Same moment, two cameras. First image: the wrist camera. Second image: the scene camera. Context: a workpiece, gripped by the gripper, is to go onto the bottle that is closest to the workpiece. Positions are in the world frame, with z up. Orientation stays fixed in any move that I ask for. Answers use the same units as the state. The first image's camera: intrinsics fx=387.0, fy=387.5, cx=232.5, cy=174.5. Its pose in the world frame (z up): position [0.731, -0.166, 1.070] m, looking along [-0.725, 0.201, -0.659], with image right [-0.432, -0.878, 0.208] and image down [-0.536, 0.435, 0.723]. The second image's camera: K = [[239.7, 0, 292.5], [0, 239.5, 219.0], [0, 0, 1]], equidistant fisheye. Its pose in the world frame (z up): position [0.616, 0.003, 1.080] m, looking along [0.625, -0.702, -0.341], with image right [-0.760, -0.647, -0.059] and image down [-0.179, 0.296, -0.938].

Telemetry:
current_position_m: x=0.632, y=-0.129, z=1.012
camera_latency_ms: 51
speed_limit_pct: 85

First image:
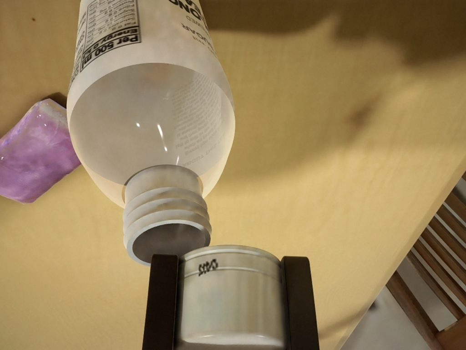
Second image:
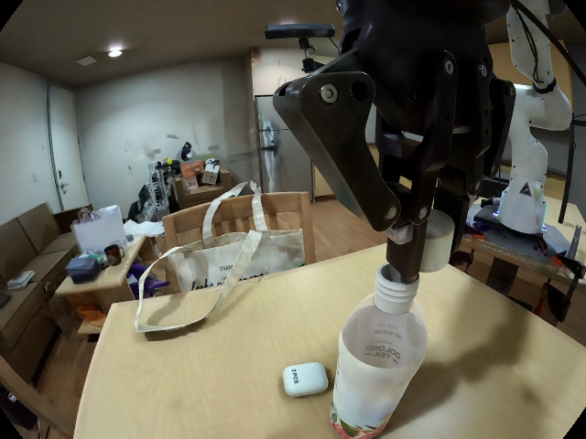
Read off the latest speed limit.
85%
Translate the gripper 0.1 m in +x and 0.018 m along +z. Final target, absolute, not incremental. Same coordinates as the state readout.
x=0.732, y=-0.129, z=1.030
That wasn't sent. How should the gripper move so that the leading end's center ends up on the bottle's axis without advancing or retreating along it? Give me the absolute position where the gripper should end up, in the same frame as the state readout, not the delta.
x=0.643, y=-0.117, z=1.012
